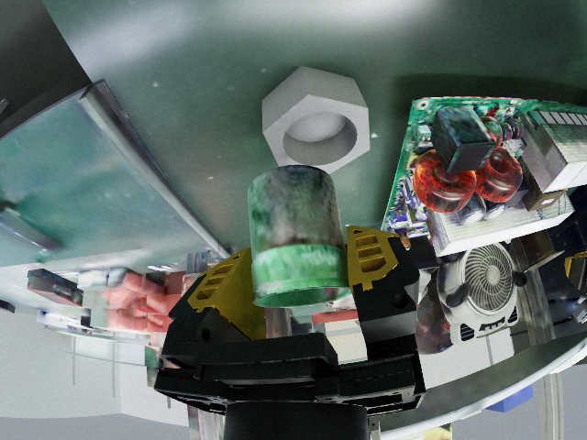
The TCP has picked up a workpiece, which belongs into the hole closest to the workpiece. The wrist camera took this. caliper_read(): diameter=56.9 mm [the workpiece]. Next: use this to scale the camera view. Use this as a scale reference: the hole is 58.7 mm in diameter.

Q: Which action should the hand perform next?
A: Move the workpiece 26.4 mm to the right and 6.2 mm further from the camera. Then slide it straight in.
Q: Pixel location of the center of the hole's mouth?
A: [320, 141]
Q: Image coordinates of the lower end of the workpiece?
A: [291, 190]
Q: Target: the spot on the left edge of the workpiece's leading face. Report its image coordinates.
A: [249, 197]
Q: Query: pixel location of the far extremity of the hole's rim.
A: [322, 165]
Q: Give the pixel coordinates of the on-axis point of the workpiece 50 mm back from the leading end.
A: [299, 263]
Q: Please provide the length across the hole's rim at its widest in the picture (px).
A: 75 px
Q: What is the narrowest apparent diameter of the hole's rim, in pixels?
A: 53 px
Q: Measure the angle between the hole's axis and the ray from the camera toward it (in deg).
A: 45°
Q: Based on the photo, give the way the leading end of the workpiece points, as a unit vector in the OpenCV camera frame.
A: [-0.10, -0.88, 0.46]
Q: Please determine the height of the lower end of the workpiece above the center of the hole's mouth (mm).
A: 47.0 mm
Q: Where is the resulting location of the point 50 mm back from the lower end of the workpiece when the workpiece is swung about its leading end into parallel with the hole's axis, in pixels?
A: [299, 262]
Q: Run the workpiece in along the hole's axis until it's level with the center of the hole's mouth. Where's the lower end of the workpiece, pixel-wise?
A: [285, 141]
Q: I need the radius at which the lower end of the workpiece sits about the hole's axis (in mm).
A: 27.1 mm
